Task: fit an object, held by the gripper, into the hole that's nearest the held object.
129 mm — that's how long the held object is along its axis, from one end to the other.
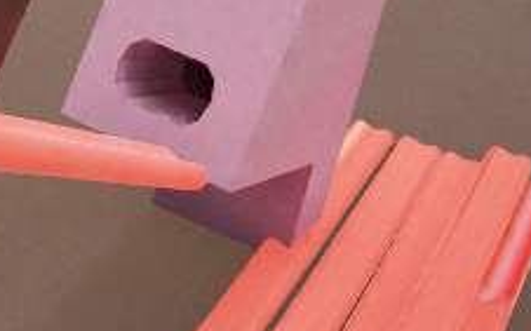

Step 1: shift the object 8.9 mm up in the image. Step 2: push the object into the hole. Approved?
Not yet. Swing the object's tail end 6° down in the image and 3° away from the camera, pivoting on its leading end. Then make that move, and guide it straight in.
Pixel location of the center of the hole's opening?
(163, 82)
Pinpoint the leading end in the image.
(177, 168)
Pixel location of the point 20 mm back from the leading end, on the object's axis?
(119, 159)
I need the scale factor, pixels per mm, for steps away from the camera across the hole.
9.3
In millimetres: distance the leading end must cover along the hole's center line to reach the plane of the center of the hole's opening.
5.0 mm
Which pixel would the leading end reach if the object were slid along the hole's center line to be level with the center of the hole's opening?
(191, 164)
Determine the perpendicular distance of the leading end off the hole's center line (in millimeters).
9.0
